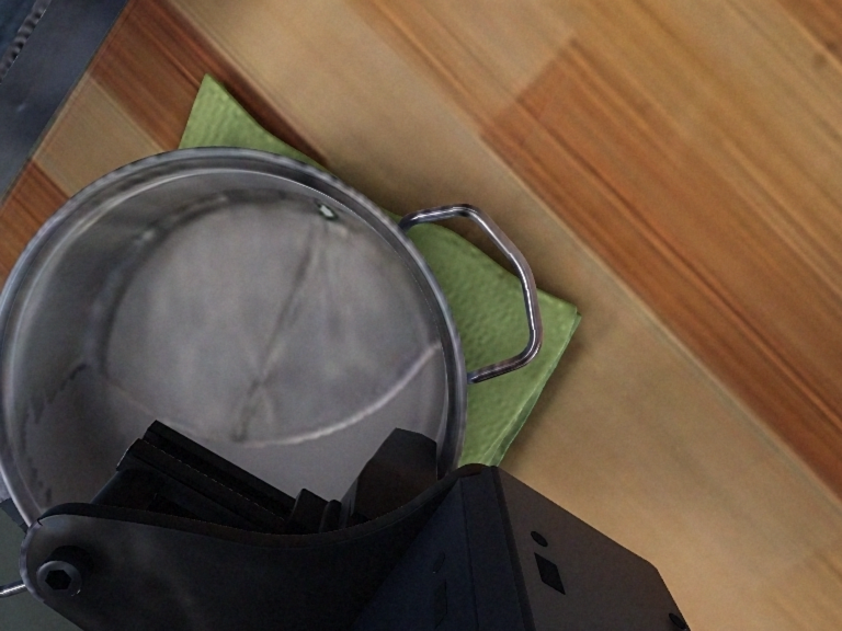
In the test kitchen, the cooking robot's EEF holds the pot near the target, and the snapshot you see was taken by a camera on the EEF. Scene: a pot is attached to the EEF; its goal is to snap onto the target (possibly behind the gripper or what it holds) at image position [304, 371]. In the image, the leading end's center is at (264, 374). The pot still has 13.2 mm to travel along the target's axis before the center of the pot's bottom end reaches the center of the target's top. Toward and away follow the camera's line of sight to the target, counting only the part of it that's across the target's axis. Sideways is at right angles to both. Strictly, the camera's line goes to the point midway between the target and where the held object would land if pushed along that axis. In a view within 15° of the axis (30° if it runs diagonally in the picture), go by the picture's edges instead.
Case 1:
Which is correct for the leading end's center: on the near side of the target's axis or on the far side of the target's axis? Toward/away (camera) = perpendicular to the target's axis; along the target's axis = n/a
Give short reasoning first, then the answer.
Leading end at (264, 374), target at (304, 371)
Gap along the axis ≈ 13.2 mm
Pushed straight on, it lands at (288, 358)
Its miss has a component of 6.2 px to the far side
Scale that way ≈ 3.41 px/mm
Offset = 6.2 / 3.41 = 1.8 mm
So: Far side
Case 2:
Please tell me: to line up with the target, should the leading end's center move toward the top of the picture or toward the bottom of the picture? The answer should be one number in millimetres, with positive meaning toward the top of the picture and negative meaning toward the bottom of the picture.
-5.0
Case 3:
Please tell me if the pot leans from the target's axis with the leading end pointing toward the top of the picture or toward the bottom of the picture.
Down
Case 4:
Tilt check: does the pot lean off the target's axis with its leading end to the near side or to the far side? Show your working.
Leading end at (264, 374)
20 mm back along its center line: (235, 389)
If it were straight, that would be at (219, 403)
The difference has a component of 19.0 px to the near side
At about 3.98 px/mm, that's 19.0 / 3.98 = 4.8 mm
Its rear end leans asin(4.8 / 20) = 14° that way, so its leading end points to the far side
So: Far side
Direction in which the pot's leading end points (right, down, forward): [0.08, -0.07, 0.99]
